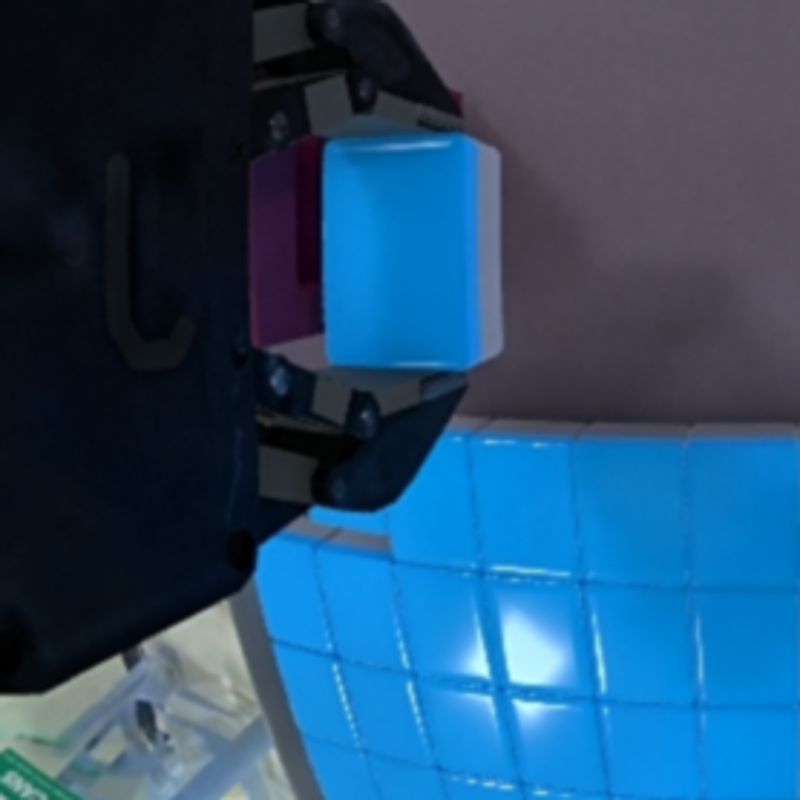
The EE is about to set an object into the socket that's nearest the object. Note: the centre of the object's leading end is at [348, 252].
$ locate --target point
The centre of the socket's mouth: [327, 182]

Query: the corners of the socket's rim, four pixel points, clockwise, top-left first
[298, 68], [358, 88], [358, 283], [297, 291]
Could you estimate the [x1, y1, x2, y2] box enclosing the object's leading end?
[322, 140, 375, 364]
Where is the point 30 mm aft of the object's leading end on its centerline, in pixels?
[458, 251]
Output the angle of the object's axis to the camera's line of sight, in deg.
61°
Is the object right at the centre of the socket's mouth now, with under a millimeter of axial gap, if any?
No
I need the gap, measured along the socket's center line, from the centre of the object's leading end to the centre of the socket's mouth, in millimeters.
9 mm
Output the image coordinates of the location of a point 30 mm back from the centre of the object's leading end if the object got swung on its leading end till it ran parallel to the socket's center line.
[455, 251]
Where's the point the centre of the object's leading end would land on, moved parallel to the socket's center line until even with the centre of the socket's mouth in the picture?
[318, 252]
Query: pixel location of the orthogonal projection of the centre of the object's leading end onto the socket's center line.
[357, 180]
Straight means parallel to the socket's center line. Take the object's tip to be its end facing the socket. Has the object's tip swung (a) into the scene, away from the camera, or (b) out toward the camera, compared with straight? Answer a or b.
b
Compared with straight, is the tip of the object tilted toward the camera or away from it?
The tip is tilted 4° toward the camera.
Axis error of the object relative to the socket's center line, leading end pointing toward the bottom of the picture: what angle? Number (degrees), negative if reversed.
0
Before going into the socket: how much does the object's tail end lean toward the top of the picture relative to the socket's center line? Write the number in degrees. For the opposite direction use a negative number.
0
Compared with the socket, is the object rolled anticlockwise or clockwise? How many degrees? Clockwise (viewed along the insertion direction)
Clockwise, 2°
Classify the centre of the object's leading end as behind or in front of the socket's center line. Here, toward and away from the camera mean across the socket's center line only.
In front
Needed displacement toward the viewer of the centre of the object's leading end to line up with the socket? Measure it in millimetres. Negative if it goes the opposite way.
-5
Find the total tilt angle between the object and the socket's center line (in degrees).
4°
